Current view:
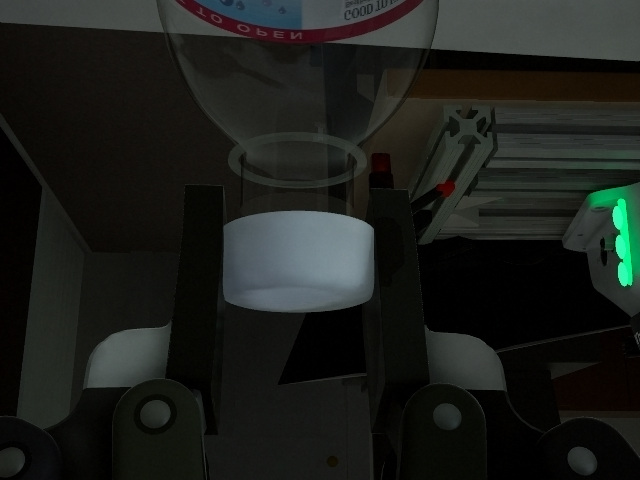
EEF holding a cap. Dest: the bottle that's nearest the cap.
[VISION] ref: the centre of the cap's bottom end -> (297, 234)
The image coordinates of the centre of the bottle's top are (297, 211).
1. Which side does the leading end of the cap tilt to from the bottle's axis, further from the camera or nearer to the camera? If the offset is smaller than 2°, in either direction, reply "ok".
ok

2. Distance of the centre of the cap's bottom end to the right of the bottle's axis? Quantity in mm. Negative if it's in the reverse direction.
0.1

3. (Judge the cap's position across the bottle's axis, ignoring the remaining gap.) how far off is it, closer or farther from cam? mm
closer, 12.3 mm

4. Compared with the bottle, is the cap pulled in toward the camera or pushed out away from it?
Pulled in
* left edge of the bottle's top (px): (239, 211)
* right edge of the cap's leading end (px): (376, 234)
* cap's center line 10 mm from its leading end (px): (297, 289)
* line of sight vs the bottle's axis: 71°
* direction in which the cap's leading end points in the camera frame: [-0.01, -0.96, 0.28]
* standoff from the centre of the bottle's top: 8.5 mm
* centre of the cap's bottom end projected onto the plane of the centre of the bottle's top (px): (297, 190)
